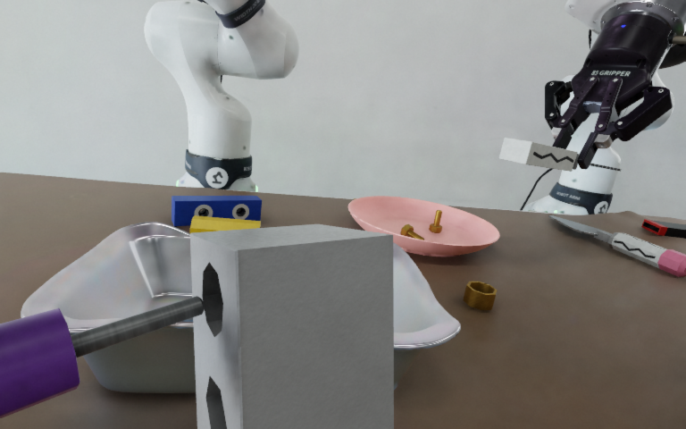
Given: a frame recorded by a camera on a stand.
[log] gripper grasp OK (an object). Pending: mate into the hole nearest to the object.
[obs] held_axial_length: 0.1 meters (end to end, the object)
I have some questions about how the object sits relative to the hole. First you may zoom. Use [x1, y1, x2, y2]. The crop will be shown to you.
[0, 119, 310, 429]
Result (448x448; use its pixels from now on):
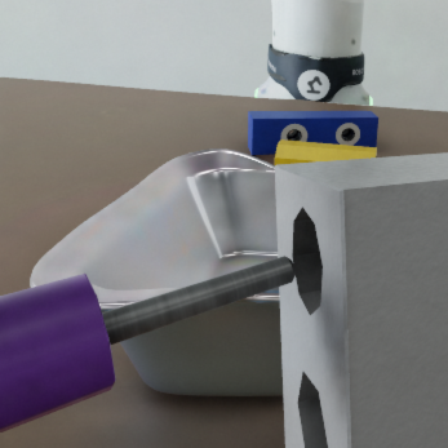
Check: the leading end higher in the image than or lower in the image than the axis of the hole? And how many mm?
Lower, 1.0 mm
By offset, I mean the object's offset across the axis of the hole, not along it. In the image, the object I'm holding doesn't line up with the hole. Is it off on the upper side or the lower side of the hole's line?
lower
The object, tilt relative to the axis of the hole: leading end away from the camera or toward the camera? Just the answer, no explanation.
Away
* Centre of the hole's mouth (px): (306, 261)
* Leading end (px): (290, 268)
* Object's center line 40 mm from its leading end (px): (72, 340)
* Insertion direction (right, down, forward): [0.83, -0.05, 0.55]
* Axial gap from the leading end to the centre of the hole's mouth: 3.4 mm
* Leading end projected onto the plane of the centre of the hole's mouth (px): (306, 265)
